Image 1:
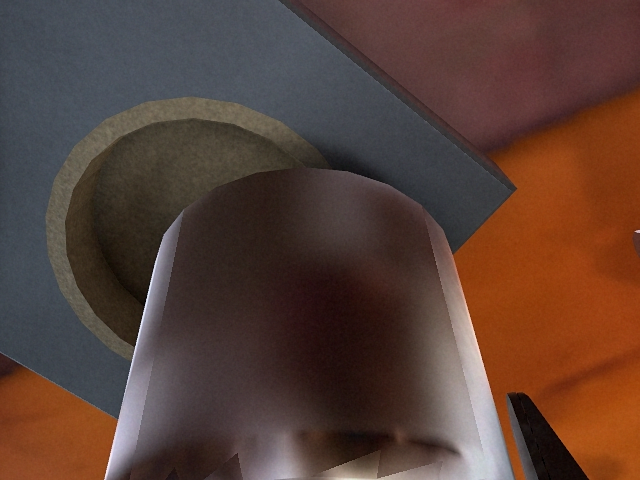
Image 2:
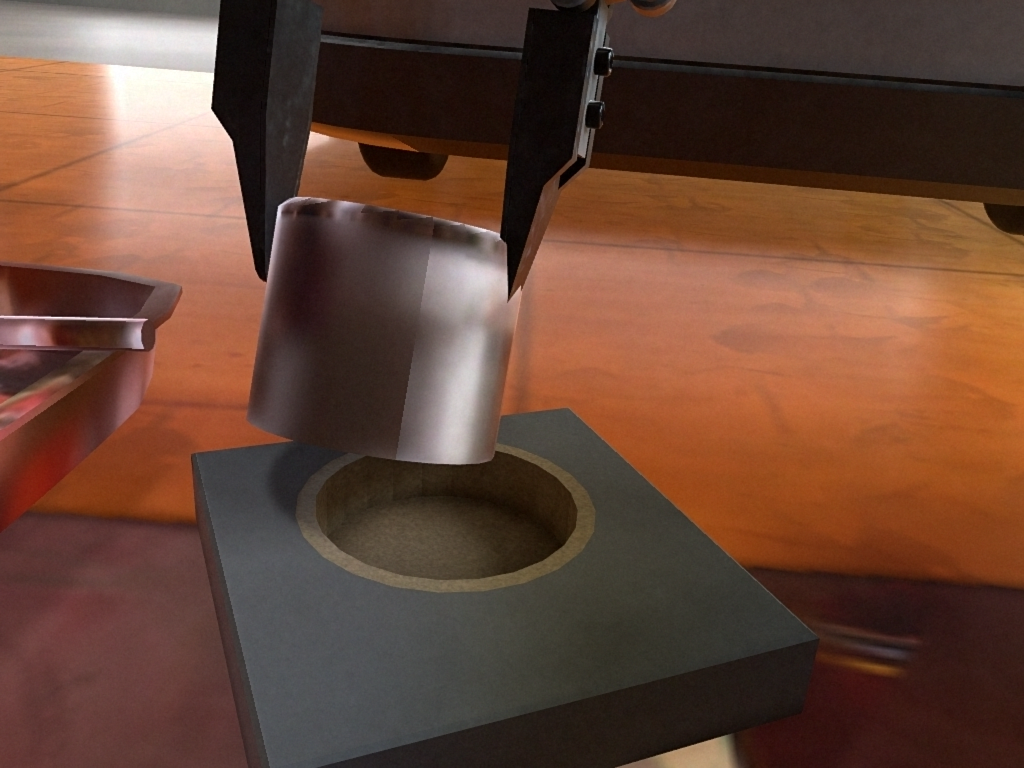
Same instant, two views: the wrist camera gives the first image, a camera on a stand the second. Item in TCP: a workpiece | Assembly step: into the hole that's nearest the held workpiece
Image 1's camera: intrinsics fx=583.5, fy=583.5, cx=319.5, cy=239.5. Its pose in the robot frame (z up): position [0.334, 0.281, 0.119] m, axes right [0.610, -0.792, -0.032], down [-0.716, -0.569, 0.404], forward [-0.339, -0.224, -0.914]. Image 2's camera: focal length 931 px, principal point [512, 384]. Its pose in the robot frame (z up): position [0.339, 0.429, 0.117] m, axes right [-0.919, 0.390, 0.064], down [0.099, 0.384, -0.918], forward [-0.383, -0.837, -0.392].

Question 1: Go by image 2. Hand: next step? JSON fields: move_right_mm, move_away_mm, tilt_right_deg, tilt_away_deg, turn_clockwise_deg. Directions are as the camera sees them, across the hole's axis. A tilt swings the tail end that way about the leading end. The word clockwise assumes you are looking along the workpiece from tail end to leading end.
{"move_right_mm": 16.1, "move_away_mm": -12.3, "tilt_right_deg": -8, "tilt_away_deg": -18, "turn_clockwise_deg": 0}
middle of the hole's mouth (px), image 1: [204, 257]
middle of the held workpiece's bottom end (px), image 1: [305, 285]
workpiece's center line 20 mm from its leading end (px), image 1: [307, 382]
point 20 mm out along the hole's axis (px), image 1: [178, 309]
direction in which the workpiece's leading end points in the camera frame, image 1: [-0.03, -0.69, 0.72]
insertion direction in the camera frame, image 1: [0.03, -0.40, 0.91]
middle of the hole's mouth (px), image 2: [447, 503]
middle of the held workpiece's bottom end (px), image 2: [372, 435]
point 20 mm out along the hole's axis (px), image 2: [451, 416]
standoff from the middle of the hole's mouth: 0.9 cm
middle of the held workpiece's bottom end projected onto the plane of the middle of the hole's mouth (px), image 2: [372, 473]
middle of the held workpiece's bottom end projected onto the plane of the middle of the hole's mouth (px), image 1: [308, 263]

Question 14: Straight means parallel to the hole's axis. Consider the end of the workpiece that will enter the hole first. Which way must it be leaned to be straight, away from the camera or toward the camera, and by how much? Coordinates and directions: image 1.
Away from the camera, 18°

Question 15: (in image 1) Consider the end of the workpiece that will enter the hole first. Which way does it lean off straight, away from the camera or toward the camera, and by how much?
Toward the camera, 18°
